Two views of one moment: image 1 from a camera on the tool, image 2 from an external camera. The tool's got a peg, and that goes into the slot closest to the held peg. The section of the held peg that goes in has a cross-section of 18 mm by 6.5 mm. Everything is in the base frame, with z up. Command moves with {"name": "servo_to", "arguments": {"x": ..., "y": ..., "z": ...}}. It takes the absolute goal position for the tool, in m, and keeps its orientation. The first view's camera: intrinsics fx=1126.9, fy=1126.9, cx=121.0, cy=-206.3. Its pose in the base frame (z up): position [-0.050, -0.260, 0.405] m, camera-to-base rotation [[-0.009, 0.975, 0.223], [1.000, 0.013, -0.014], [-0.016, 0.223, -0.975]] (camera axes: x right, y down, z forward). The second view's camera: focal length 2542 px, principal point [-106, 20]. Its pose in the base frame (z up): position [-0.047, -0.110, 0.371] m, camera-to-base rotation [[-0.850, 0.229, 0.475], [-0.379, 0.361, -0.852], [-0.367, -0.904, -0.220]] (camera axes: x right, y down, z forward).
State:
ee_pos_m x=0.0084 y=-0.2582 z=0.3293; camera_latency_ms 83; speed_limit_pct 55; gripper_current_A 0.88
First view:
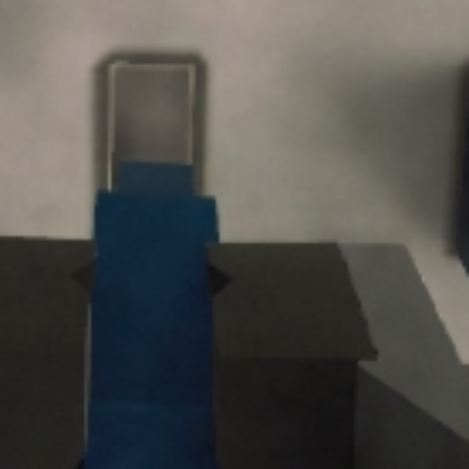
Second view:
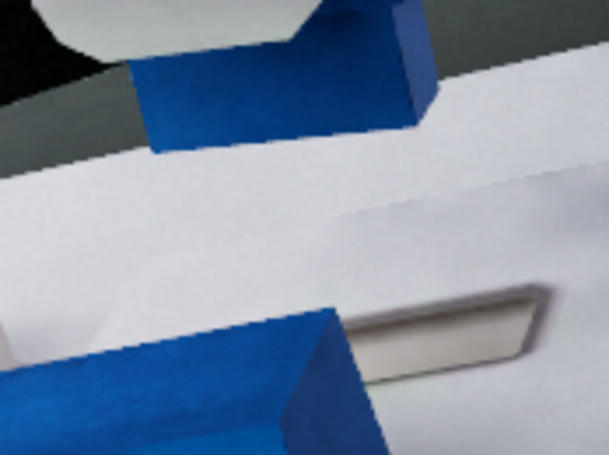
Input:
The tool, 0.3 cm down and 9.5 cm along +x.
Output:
{"name": "servo_to", "arguments": {"x": 0.1034, "y": -0.2582, "z": 0.3263}}

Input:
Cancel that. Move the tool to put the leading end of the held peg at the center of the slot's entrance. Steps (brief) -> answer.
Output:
Now at x=0.0084 y=-0.2582 z=0.3293
Move by x=0.0000 y=-0.0001 z=-0.0167
x: 0.0084 + 0.0000 = 0.0084
y: -0.2582 - 0.0001 = -0.2583
z: 0.3293 - 0.0167 = 0.3126
Final answer: {"name": "servo_to", "arguments": {"x": 0.0084, "y": -0.2583, "z": 0.3126}}
